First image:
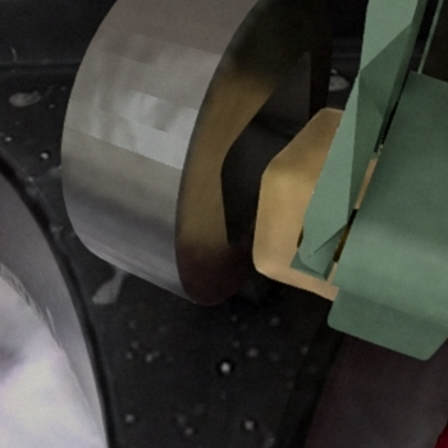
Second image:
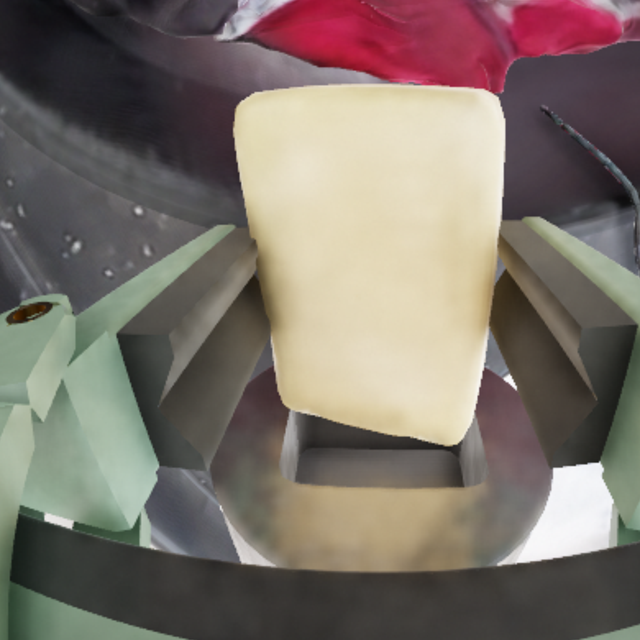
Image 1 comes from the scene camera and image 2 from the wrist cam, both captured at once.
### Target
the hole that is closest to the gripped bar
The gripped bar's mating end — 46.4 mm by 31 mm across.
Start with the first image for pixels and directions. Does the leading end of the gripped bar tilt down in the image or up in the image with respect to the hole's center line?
down
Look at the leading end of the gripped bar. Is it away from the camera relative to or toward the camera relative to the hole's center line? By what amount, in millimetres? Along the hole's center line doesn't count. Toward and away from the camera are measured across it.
away, 7.3 mm
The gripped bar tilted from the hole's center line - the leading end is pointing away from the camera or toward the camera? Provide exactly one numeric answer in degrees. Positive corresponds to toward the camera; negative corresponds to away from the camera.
2
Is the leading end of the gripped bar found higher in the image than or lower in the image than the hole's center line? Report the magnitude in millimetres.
lower, 6.8 mm
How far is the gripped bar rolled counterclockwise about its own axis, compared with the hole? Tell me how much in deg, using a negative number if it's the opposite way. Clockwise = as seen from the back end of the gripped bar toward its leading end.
-19
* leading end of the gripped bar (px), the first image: (286, 180)
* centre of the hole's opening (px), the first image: (271, 146)
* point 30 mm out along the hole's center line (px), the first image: (391, 184)
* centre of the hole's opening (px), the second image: (383, 435)
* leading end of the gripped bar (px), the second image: (384, 396)
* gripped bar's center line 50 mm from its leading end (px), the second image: (381, 199)
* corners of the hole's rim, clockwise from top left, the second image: (294, 389), (470, 392), (492, 486), (274, 483)
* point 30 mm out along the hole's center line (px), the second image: (390, 331)
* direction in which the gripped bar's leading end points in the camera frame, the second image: [0.04, 0.89, 0.45]
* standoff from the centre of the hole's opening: 3.9 mm
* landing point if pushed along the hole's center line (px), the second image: (383, 407)
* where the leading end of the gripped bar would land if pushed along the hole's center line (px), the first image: (272, 175)
